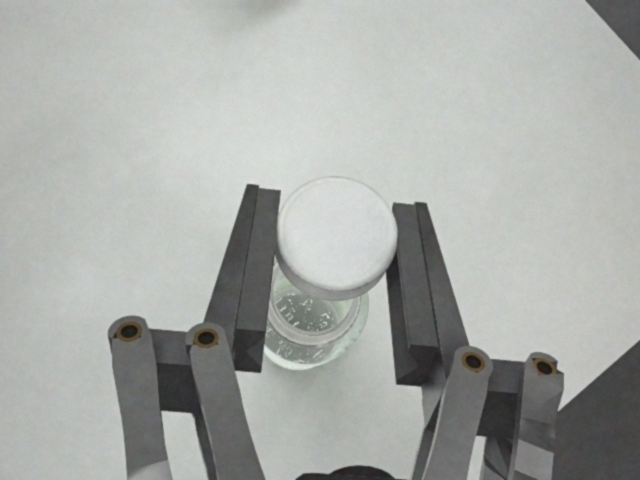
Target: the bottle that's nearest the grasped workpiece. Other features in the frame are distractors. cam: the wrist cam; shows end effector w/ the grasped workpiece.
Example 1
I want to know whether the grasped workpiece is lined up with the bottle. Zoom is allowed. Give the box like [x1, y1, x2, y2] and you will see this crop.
[190, 160, 460, 430]
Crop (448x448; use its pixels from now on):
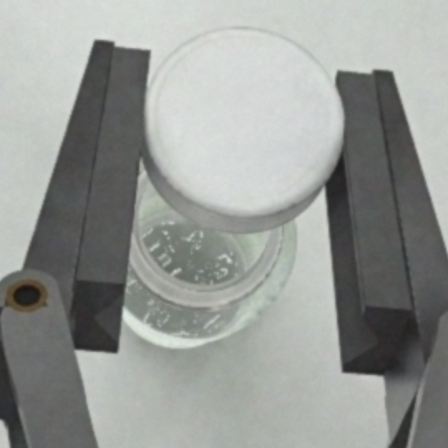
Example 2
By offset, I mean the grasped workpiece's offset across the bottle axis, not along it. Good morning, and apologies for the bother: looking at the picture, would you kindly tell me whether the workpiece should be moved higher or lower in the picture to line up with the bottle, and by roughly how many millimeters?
Lower, by 12 mm
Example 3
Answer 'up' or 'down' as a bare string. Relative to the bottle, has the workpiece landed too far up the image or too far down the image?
up
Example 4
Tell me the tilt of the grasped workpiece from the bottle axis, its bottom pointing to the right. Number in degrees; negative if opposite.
-1
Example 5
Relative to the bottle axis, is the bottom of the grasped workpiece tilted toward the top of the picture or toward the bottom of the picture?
down
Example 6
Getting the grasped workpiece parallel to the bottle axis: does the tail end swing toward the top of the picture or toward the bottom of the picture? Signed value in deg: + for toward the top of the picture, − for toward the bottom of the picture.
-6
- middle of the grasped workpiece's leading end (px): (237, 138)
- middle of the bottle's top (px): (205, 218)
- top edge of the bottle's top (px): (205, 145)
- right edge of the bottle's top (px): (278, 218)
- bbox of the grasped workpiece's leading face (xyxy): [139, 48, 334, 234]
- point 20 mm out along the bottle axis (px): (211, 204)
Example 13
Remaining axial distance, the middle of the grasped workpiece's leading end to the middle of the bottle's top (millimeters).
Unclear from nearly end-on: probably 23 to 46 mm. A side view would help.
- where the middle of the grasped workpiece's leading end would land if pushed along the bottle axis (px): (224, 169)
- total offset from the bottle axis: 13 mm
